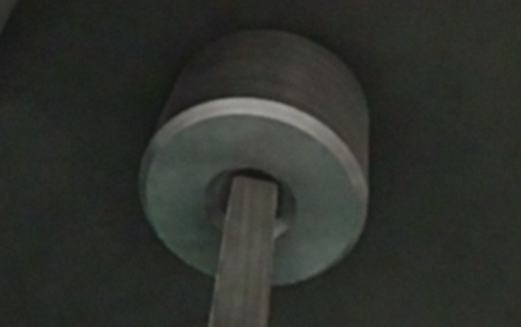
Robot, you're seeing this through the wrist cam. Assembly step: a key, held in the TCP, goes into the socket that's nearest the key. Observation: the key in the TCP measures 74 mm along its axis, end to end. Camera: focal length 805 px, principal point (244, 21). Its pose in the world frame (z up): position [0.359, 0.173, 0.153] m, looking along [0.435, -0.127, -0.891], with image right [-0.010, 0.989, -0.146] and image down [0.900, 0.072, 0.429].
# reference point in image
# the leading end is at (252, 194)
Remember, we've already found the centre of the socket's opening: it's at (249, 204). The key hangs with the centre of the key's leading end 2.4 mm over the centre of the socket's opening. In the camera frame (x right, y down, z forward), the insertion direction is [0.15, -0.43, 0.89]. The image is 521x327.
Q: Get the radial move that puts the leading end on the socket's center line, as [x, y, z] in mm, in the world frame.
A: [4.2, -0.9, 0.0]
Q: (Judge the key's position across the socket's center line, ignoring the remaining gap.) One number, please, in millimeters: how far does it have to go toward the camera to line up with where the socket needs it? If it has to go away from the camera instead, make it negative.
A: -4 mm
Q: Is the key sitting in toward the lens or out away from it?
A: in
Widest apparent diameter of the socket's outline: 88 px
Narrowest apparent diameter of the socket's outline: 69 px
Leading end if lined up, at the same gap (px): (247, 212)
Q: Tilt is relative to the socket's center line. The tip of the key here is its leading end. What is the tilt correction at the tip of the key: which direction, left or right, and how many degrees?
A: Right, 3°
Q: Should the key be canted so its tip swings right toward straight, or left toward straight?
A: Right
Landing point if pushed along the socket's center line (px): (254, 186)
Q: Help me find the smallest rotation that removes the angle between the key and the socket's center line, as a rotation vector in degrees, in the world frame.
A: [4, 2, 0]
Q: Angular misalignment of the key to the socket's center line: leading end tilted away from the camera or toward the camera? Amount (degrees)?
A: Away, 2 degrees
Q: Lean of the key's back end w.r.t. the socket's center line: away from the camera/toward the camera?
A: Toward
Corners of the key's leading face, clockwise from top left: (235, 172), (278, 181), (269, 216), (227, 208)
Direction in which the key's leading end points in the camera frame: [0.08, -0.40, 0.91]
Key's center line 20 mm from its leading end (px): (243, 269)
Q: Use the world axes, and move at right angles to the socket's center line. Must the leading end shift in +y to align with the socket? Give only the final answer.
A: No
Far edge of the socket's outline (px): (242, 237)
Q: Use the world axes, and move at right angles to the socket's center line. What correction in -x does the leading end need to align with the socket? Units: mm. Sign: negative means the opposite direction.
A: -4
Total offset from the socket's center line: 4 mm
